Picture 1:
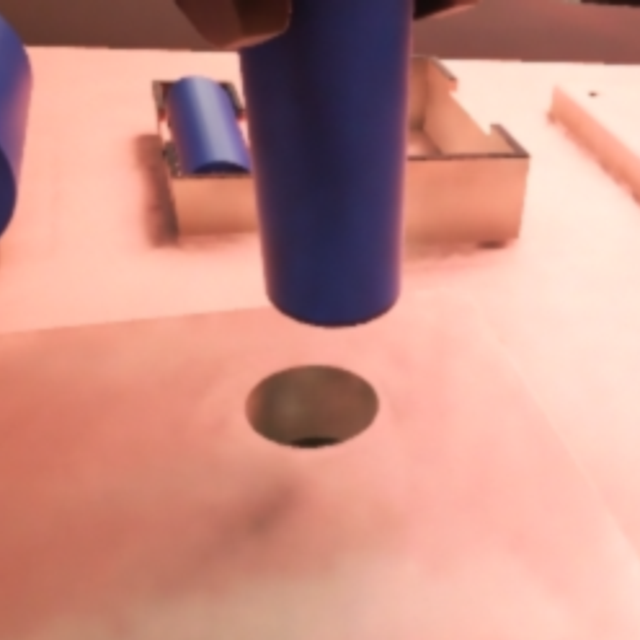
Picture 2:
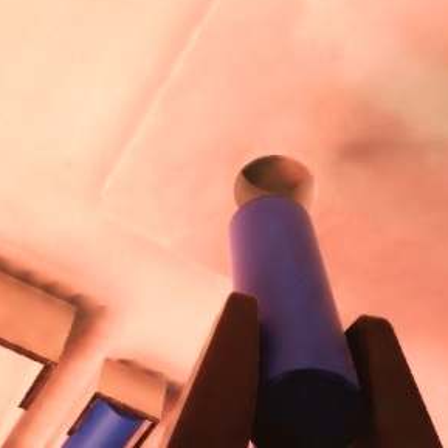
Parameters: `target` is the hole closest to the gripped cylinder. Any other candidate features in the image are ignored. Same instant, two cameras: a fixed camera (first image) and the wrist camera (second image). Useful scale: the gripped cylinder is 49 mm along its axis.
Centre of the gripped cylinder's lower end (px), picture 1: (334, 286)
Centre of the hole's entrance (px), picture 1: (313, 403)
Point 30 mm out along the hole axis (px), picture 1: (306, 200)
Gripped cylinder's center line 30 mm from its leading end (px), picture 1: (326, 39)
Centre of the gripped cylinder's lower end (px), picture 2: (270, 231)
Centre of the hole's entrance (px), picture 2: (275, 192)
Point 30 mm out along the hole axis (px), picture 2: (273, 281)
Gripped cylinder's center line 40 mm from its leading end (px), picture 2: (296, 372)
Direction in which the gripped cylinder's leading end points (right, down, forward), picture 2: [-0.06, -0.42, 0.91]
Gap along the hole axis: 19.9 mm
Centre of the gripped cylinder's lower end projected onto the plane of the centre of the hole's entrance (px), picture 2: (272, 177)
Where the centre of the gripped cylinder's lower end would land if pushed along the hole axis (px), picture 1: (336, 413)

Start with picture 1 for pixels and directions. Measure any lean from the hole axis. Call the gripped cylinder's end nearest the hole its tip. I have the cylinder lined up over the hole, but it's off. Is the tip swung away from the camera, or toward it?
Away from the camera.

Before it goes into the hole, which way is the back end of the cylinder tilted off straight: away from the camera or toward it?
The back end is tilted 8° toward the camera.

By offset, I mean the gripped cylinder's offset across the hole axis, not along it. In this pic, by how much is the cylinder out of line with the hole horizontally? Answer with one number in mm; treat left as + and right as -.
-3.0 mm

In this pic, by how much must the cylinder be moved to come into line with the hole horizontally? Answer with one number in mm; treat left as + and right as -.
+3.0 mm

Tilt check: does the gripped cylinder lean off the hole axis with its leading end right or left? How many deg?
Right, 1°

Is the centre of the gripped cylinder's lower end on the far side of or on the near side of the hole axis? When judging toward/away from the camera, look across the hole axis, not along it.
Near side

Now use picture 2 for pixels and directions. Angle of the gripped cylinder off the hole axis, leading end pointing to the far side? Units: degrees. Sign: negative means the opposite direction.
+5

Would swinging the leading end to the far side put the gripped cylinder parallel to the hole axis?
No

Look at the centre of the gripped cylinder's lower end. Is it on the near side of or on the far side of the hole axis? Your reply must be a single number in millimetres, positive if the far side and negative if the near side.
-3.6

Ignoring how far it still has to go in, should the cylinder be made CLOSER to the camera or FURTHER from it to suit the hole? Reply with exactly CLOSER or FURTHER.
FURTHER
